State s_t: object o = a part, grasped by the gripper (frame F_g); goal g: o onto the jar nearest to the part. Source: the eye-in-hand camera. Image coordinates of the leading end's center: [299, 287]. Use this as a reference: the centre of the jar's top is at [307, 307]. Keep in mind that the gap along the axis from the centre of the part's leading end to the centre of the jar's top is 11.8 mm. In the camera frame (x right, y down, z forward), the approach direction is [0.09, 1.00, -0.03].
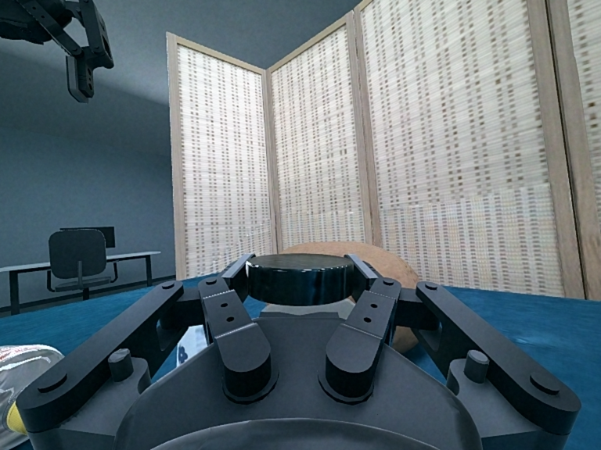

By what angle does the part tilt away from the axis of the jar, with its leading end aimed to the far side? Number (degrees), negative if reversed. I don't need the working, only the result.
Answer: 1.2
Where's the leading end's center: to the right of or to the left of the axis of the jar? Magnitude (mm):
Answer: Left, 3.8 mm
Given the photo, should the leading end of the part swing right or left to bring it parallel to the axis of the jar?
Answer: Right
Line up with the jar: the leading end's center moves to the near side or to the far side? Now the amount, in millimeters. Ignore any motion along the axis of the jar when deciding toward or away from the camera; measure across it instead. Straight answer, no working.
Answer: Near side, 3.0 mm
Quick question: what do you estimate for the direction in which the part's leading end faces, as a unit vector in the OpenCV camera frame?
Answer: [-0.01, 1.00, -0.01]
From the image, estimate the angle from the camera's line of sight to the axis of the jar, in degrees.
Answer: 70.5°
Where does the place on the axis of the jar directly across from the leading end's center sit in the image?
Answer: [306, 288]
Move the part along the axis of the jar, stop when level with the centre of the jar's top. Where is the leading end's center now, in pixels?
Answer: [301, 306]
